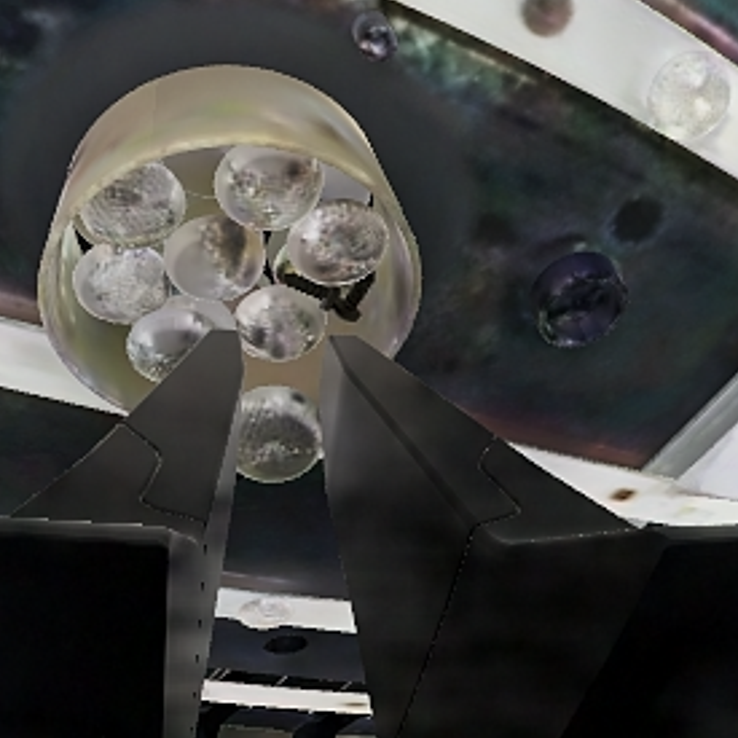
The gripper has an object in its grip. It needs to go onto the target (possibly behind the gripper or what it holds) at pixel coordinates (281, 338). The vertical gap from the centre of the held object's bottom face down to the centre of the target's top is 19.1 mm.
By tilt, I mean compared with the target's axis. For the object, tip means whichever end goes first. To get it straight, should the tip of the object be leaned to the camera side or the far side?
Lean it 20.0° to the camera side.
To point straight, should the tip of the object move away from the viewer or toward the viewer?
toward
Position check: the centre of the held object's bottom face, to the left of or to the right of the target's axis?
left
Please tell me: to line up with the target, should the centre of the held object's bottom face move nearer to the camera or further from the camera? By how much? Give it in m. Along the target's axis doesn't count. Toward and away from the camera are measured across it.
0.000 m
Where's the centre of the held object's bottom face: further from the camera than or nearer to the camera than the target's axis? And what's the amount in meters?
0.000 m
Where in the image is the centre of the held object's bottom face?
(272, 431)
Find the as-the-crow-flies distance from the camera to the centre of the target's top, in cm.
13.3 cm
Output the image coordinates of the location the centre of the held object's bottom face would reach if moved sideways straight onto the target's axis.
(292, 428)
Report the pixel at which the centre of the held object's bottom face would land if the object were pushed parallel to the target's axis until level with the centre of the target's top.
(263, 341)
